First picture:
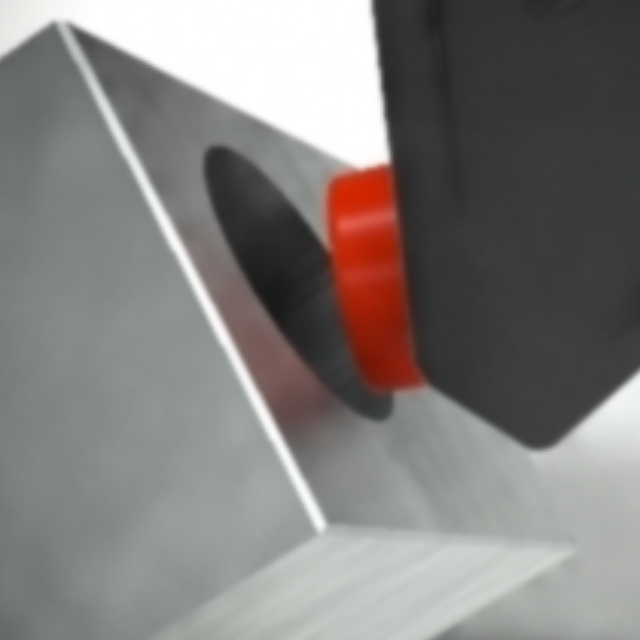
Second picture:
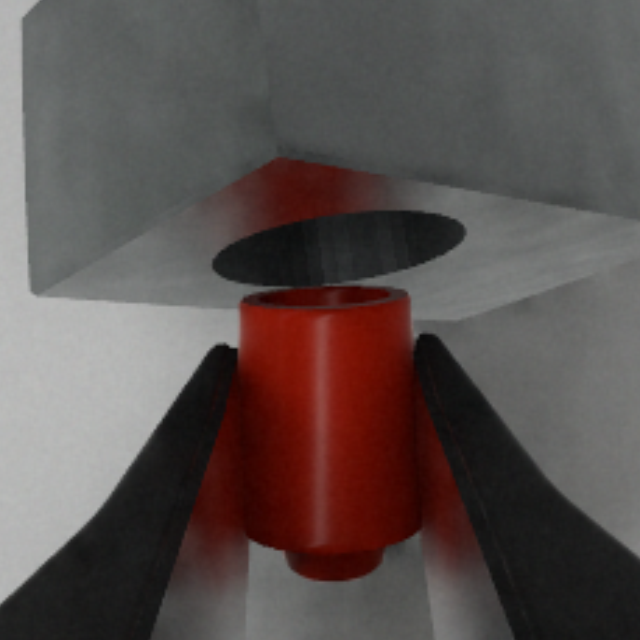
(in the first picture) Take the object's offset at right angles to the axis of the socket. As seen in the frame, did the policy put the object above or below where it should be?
Below

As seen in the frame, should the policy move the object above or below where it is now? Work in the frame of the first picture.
Above

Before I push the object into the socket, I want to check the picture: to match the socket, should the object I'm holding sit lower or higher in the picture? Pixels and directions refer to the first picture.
higher

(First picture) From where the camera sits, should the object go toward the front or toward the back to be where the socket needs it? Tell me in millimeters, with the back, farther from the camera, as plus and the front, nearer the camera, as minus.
+1 mm

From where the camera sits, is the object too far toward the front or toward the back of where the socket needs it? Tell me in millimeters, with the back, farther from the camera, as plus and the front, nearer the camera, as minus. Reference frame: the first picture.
-1 mm

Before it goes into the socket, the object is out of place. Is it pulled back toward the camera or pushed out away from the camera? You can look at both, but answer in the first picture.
Pulled back

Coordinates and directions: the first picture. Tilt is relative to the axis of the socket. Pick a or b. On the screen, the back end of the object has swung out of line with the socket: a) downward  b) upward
a

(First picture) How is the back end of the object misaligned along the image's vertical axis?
Tilted down

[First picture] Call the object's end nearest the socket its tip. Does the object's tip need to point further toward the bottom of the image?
Yes

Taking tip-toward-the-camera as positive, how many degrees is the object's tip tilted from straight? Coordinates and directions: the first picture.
4 degrees

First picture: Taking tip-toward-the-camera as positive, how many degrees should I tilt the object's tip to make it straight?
-4 degrees
